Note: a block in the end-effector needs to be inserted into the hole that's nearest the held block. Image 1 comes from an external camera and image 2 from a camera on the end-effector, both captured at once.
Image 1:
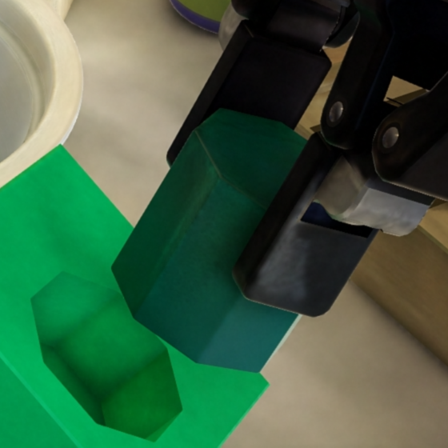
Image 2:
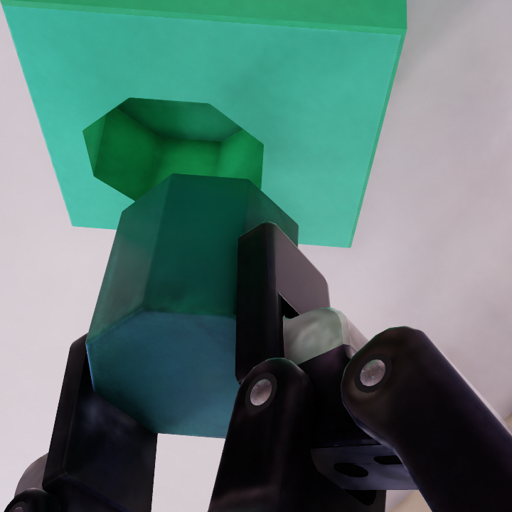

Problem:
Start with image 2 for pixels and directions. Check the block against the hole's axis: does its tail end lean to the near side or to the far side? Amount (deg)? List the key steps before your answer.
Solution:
If it were straight, the block would be seen about 58° from end-on
It's seen about 42° from end-on
Its tail end leans 58 - 42 = 16° to the near side, so its leading end points to the far side
So: near side, 16°
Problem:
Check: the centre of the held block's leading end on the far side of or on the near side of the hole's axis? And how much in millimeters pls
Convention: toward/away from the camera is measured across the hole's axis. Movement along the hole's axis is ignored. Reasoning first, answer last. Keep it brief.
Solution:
Image 2: leading end at (210, 244), hole at (175, 161)
Image 1: leading end at (196, 307), hole at (107, 355)
Let g be the gap along the axis, d the offset away from image 2's camera, and s the offset to the right in image 2
s ≈ 10.4 mm
In image 2 it looks 17.0 mm out along the axis: 0.8 g + 0.61 d - 0.02 s = 17.0
In image 1 it looks 4.1 mm across the axis (down is positive): 1.0 d + 0.06 s = 4.1
Solving: g = 18.9 mm, d = 3.5 mm
So: far side, 3.5 mm
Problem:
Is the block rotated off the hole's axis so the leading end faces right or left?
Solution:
right
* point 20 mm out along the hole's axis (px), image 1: (168, 305)
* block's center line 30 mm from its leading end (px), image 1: (263, 202)
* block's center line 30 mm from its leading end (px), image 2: (194, 344)
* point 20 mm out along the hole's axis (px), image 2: (164, 233)
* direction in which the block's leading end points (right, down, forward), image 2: [0.07, -0.72, 0.69]
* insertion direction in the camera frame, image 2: [0.08, -0.88, 0.46]
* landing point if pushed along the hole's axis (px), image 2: (218, 176)
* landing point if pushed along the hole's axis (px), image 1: (139, 353)
